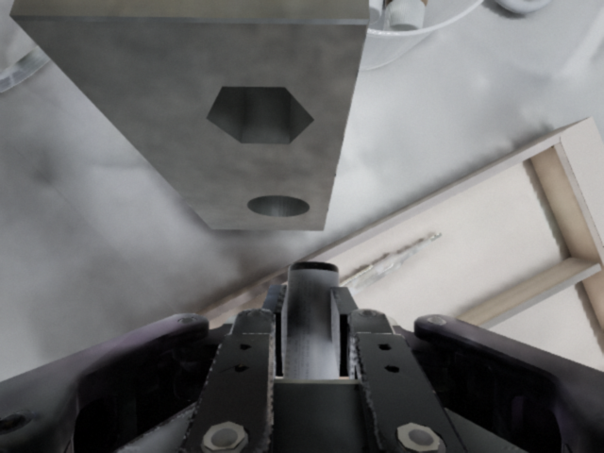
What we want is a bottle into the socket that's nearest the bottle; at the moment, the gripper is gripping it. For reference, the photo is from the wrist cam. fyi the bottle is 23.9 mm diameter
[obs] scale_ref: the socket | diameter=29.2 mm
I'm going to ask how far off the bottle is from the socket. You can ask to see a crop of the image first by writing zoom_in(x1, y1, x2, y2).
zoom_in(190, 150, 490, 450)
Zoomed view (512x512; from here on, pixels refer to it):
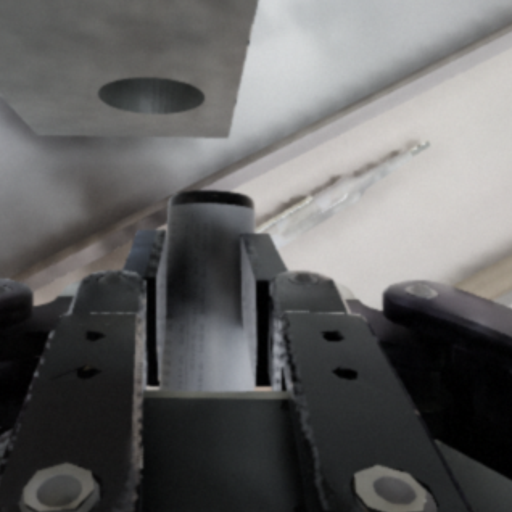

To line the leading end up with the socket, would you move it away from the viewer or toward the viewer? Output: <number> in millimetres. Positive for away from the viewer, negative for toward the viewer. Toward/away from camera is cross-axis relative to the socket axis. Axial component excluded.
-7.5

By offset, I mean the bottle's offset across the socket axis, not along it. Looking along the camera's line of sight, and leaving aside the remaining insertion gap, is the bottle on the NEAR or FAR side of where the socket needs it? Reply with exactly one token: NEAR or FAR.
FAR

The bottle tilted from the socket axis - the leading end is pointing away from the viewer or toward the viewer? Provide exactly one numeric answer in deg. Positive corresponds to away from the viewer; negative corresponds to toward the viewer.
0

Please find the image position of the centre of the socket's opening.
(151, 97)

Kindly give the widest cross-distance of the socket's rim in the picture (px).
107

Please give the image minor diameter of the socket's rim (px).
36

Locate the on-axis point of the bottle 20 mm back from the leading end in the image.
(209, 271)

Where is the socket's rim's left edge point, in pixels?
(98, 96)

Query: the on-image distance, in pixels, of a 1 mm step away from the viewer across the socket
1.2

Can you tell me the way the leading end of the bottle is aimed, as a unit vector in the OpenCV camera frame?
[0.04, -0.96, 0.28]

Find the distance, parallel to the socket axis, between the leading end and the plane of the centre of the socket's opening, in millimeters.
25.8 mm

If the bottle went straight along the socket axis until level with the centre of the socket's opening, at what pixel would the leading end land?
(212, 107)

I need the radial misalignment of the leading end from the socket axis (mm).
18.8
